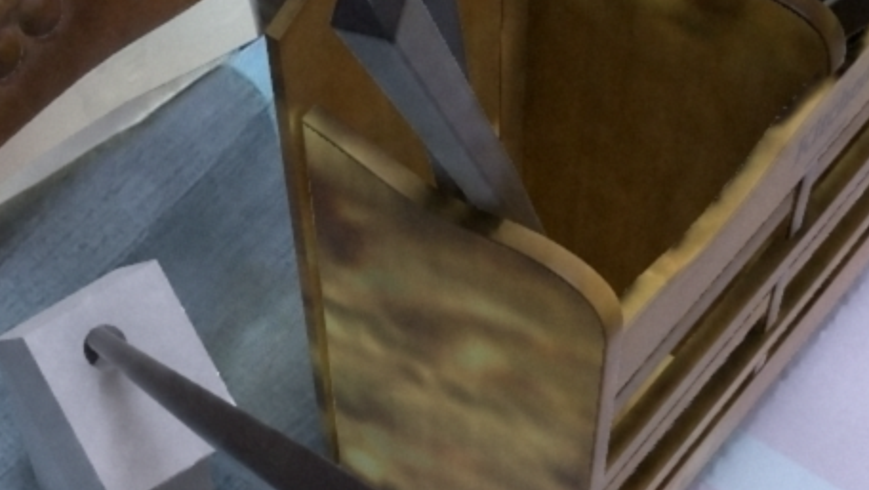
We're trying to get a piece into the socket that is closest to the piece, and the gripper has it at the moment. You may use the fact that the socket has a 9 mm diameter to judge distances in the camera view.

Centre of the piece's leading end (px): (97, 338)
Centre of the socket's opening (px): (105, 347)
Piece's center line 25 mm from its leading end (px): (121, 354)
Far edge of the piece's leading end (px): (108, 337)
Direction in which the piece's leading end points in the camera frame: [-0.17, 0.01, 0.98]
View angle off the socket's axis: 16°
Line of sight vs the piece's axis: 12°
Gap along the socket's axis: 0.1 cm
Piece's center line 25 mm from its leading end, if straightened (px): (133, 334)
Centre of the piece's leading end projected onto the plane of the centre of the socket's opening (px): (96, 338)

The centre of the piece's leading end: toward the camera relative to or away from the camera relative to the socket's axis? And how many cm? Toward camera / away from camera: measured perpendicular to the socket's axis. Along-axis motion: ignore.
0.2 cm toward

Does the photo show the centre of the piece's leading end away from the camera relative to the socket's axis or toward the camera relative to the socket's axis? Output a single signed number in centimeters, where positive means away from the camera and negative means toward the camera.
-0.2

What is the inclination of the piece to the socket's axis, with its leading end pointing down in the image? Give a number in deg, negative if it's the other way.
-8

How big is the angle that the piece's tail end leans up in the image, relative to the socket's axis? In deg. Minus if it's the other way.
-8

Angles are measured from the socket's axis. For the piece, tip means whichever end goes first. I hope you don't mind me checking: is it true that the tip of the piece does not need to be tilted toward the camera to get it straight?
No
